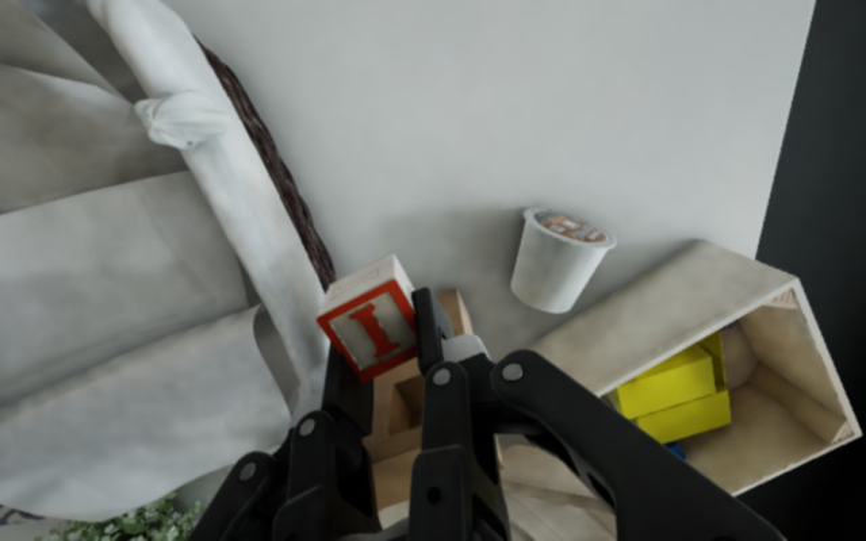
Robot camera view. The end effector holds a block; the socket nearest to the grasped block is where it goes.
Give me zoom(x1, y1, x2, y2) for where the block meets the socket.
zoom(280, 240, 500, 460)
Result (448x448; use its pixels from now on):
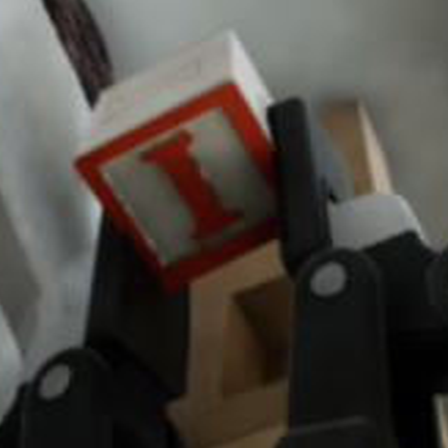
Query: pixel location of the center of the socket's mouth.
(292, 318)
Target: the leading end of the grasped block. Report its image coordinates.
(236, 213)
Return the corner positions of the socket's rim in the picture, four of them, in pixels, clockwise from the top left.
(230, 294), (354, 247), (367, 348), (218, 401)
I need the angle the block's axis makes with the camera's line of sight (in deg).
63°
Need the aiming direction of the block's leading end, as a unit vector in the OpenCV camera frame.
[0.44, 0.83, 0.34]
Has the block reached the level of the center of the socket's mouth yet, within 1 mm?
no
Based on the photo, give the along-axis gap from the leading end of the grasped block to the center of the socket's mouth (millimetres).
26.9 mm
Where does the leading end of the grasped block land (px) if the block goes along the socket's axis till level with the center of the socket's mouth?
(293, 317)
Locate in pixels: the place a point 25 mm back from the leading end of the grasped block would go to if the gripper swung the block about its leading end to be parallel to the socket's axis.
(176, 103)
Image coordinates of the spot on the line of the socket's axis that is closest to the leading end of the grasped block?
(235, 214)
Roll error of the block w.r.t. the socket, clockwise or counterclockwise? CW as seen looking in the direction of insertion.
counterclockwise
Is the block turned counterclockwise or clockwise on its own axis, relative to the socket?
counterclockwise
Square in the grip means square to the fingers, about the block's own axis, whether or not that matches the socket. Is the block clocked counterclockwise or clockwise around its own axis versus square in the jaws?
counterclockwise
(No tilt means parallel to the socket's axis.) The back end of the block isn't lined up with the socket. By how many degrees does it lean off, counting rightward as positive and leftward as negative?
-3°
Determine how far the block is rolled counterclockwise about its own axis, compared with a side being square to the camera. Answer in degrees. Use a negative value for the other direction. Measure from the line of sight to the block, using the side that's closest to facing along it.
-14
